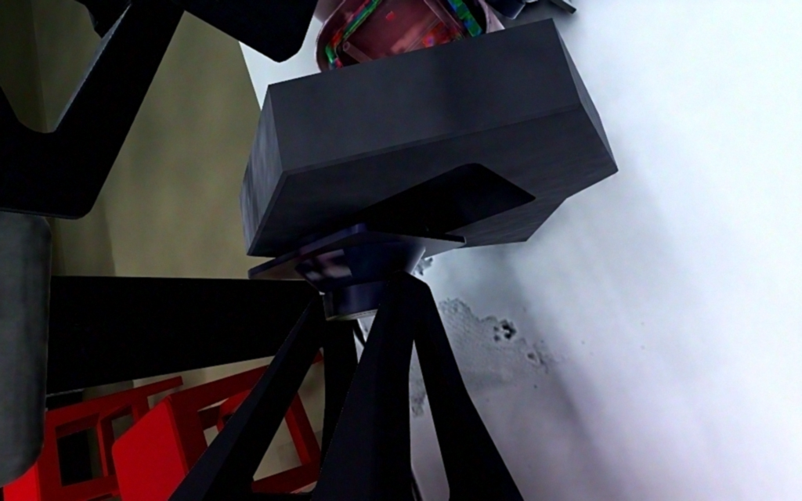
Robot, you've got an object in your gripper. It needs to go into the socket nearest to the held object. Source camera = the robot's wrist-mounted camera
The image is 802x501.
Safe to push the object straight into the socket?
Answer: Not yet. Turn the object 5 degrees clockwise, as seen from its tail end. Shift the object 24.7 mm right and 8.3 mm toward the camera. Then push it straight in.
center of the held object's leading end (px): (357, 240)
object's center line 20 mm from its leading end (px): (367, 299)
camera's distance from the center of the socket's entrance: 13.5 cm
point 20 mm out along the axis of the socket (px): (446, 277)
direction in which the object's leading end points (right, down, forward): [-0.18, -0.96, 0.20]
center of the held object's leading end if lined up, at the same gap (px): (431, 216)
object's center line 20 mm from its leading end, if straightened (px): (369, 299)
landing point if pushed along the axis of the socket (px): (357, 238)
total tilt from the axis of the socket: 2 degrees
